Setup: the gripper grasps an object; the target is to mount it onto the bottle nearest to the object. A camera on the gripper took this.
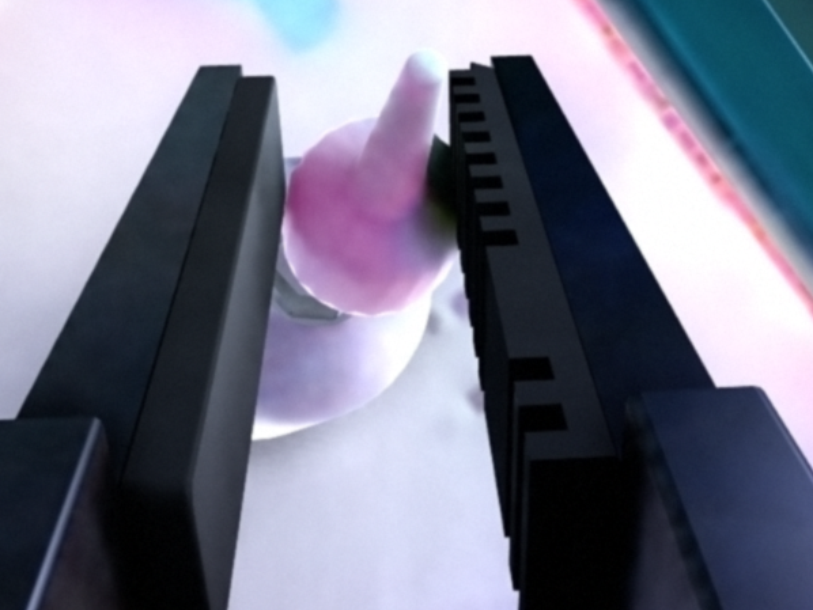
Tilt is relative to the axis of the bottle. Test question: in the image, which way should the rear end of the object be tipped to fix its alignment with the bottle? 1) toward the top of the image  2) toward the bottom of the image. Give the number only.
2
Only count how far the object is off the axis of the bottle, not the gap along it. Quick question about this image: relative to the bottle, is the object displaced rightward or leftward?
It's displaced rightward.
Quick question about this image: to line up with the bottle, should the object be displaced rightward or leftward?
It should be displaced leftward.
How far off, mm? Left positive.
-4 mm
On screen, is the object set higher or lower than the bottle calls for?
lower
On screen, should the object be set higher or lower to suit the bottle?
higher
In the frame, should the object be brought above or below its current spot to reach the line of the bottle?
Above
